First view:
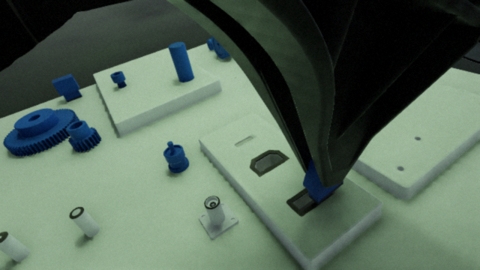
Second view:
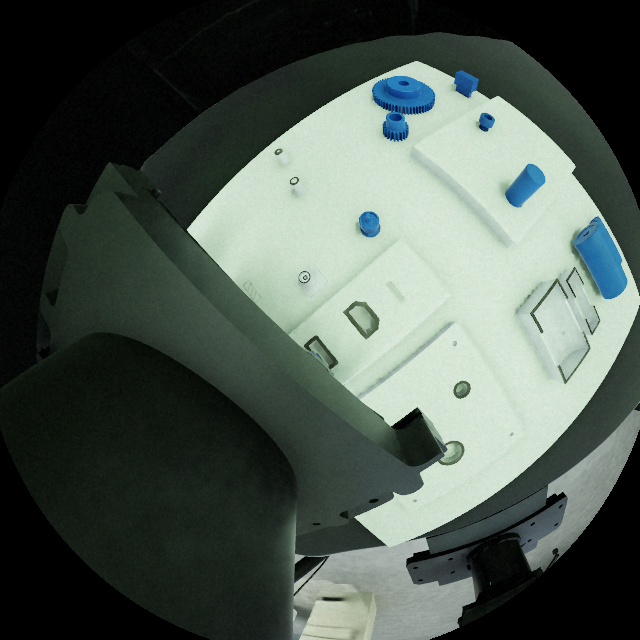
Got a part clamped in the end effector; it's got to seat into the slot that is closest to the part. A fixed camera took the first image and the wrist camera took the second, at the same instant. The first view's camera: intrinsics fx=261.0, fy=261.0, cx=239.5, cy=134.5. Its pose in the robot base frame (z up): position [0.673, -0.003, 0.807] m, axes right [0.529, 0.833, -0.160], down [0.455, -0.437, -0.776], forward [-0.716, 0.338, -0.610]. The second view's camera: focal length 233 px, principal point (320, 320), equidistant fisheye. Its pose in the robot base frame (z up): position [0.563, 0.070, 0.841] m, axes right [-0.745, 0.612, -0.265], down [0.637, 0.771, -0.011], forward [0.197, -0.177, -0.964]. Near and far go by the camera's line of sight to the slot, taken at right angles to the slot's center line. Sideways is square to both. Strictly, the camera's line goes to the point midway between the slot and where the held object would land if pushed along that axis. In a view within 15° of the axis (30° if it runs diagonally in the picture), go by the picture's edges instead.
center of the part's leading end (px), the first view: (326, 190)
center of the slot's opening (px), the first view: (310, 197)
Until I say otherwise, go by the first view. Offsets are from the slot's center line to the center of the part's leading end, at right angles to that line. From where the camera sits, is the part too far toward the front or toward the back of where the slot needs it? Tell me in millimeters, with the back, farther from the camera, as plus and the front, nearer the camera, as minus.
+3 mm
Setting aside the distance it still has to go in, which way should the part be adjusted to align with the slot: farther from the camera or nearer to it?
Nearer
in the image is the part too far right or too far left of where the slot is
too far right
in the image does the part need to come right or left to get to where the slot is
left
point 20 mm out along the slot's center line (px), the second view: (311, 358)
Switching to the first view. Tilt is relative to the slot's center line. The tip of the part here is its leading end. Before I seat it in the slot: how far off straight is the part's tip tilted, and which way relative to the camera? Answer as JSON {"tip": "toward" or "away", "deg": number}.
{"tip": "away", "deg": 5}
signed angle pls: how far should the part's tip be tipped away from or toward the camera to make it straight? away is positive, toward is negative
-5°
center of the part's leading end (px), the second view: (322, 367)
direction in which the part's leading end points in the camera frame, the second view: [0.34, 0.09, 0.94]
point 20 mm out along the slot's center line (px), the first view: (310, 171)
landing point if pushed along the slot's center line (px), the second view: (323, 366)
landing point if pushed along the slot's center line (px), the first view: (325, 194)
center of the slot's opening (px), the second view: (320, 354)
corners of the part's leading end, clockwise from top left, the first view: (308, 196), (333, 176), (343, 183), (318, 204)
